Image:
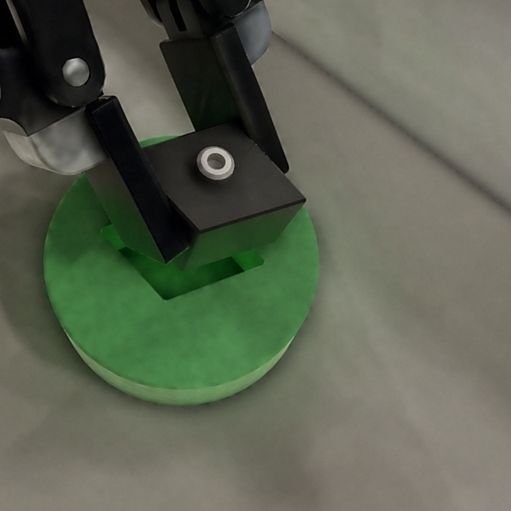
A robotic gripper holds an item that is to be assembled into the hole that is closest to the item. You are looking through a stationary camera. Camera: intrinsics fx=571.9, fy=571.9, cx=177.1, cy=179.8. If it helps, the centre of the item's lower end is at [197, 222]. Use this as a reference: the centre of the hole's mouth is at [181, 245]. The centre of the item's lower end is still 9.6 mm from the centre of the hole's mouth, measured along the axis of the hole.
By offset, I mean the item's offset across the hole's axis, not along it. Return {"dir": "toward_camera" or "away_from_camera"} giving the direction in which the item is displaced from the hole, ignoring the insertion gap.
{"dir": "away_from_camera"}

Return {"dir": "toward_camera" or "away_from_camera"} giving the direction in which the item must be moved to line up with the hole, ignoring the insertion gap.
{"dir": "toward_camera"}

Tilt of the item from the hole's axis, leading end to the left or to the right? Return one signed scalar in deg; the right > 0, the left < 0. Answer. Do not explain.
-8.1

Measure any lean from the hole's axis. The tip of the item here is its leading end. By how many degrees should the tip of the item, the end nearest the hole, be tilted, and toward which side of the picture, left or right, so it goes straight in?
8.1° to the right

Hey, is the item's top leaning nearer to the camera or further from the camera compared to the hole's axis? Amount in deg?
Nearer, 3.1 degrees
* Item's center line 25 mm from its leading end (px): [217, 175]
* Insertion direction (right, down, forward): [0.00, 0.52, 0.86]
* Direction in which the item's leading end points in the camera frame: [-0.14, 0.46, 0.88]
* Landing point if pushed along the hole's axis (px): [196, 238]
